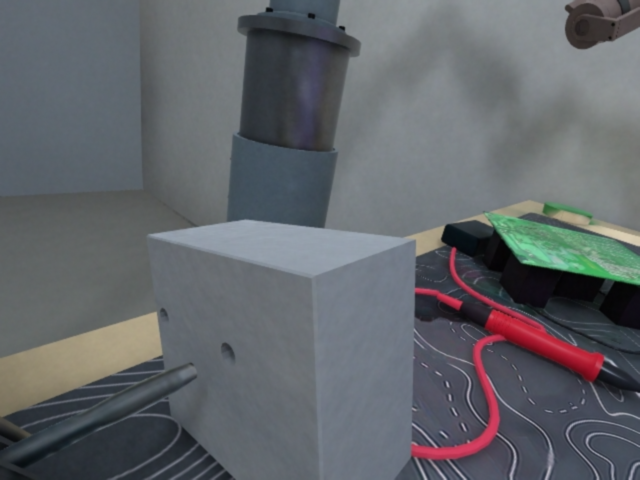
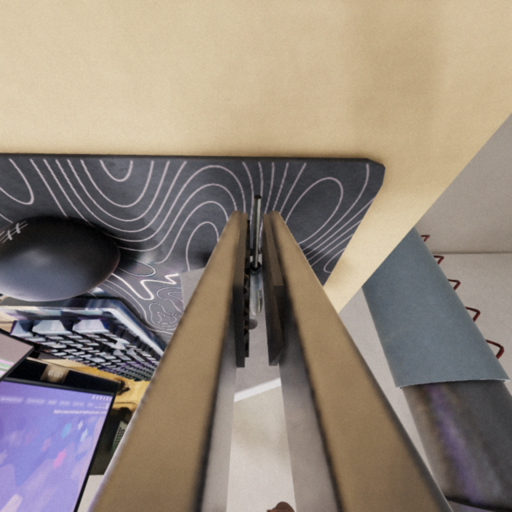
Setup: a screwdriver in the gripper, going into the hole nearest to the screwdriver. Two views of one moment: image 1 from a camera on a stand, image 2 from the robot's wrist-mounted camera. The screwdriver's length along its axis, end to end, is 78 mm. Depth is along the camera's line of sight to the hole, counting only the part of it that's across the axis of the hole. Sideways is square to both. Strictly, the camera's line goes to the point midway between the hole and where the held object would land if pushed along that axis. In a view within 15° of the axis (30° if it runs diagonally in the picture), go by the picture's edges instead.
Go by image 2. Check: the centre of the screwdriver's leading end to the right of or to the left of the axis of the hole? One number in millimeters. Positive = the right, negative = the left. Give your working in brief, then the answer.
Leading end at (256, 311), hole at (251, 322)
Gap along the axis ≈ 9.7 mm
Pushed straight in, it lands at (256, 317)
Its miss has a component of 5.5 px to the right
Scale that way ≈ 1.67 px/mm
Offset = 5.5 / 1.67 = 3.3 mm
Answer: 3.3
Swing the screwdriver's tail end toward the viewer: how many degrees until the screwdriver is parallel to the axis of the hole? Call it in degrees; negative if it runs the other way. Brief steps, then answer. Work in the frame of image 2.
If it were straight, the screwdriver would be seen about 22° from end-on
It's seen about 23° from end-on
Its tail end leans 23 - 22 = 1° away from the viewer, so its leading end points toward the viewer
Answer: 1
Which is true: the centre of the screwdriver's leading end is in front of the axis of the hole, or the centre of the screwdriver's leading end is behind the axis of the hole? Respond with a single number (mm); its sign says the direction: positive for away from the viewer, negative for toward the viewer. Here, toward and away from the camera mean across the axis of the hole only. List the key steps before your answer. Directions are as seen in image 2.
Image 2: leading end at (256, 311), hole at (251, 322)
Image 1: leading end at (192, 370), hole at (228, 354)
Let g be the gap along the axis, d the offset away from image 2's camera, and s the offset to the right in image 2
s ≈ 3.3 mm
In image 2 it looks 5.9 mm out along the axis: 0.33 g + 0.94 d - 0.04 s = 5.9
In image 1 it looks 10.6 mm out along the axis: 0.89 g + 0.32 d + 0.31 s = 10.6
Solving: g = 9.7 mm, d = 3.0 mm
Answer: 3.0
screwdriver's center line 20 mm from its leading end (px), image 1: (118, 406)
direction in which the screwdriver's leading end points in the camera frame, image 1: [0.68, -0.19, 0.71]
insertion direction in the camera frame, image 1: [0.67, -0.17, 0.72]
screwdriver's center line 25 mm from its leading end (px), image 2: (256, 290)
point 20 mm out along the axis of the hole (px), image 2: (250, 309)
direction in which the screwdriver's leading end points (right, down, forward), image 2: [0.00, 0.61, 0.79]
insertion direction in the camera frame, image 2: [0.01, 0.59, 0.81]
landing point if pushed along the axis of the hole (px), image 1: (221, 356)
